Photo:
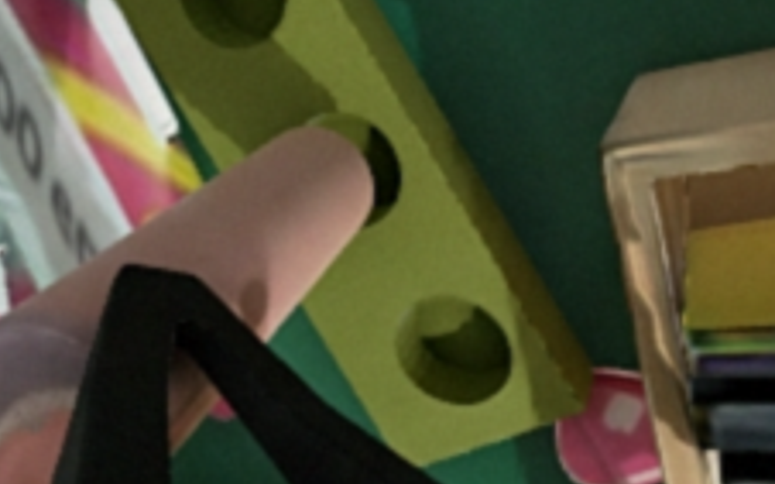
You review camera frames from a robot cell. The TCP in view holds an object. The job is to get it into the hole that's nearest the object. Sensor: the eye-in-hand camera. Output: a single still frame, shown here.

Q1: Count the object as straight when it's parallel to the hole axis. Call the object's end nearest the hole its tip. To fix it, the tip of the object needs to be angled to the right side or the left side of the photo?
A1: It needs to be angled to the right side.

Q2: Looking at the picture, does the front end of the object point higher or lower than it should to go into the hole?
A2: lower

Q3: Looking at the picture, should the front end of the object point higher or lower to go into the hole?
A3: higher
